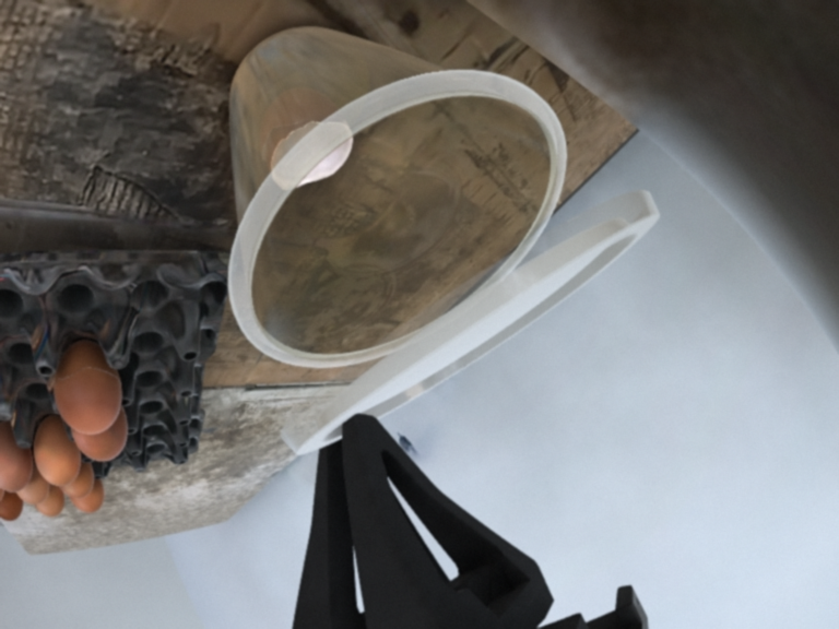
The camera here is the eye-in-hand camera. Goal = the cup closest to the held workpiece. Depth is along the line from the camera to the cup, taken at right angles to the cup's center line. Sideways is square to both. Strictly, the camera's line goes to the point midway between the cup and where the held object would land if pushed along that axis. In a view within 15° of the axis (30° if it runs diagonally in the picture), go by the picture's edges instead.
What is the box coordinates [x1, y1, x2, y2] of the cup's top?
[232, 78, 568, 369]

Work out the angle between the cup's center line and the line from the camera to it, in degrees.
58.9

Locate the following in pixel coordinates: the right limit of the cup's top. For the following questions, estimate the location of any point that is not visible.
(569, 156)

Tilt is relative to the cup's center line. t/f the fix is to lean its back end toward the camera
true

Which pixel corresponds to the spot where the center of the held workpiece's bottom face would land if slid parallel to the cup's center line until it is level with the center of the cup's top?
(428, 266)

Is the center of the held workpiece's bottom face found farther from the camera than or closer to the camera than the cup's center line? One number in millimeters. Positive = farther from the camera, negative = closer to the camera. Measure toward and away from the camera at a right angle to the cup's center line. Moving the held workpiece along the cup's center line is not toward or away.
4.5

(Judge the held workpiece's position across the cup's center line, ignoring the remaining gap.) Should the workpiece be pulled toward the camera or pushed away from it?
pulled

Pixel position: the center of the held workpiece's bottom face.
(475, 330)

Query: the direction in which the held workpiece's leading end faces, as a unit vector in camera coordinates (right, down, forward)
[-0.52, -0.82, 0.22]

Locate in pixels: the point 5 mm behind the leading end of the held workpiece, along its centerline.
(485, 345)

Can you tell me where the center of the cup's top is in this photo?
(425, 258)

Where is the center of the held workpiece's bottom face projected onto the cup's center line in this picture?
(474, 324)
